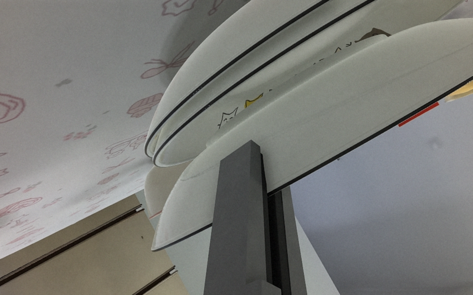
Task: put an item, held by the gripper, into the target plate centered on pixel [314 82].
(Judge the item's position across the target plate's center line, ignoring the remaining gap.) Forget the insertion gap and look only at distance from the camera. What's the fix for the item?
Move it away from the camera.
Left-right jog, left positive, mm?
-14.1 mm
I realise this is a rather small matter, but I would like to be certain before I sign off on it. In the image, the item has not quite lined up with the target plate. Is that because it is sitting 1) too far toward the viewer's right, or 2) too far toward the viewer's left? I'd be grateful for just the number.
2
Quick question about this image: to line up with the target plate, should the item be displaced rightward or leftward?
It should be displaced rightward.
